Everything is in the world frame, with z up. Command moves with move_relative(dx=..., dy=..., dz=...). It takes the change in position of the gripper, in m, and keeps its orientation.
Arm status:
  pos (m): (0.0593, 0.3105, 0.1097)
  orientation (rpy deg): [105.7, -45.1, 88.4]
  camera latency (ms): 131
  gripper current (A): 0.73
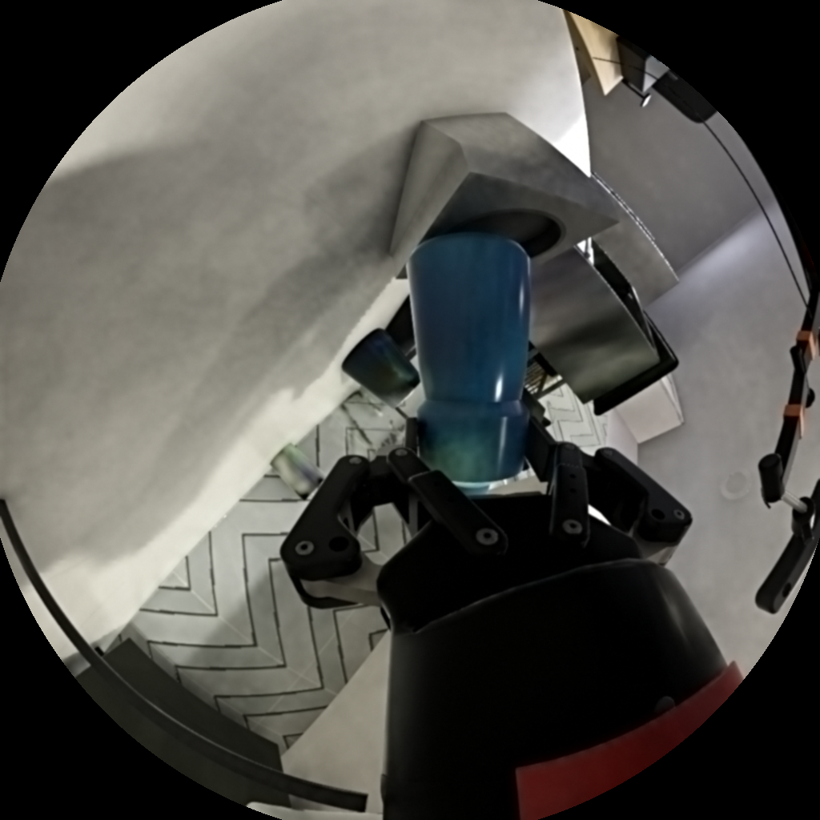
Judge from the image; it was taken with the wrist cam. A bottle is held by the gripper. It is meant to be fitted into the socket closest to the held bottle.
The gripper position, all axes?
(0.0593, 0.3105, 0.1097)
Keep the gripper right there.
move_relative(dx=0.0000, dy=0.0000, dz=0.0000)
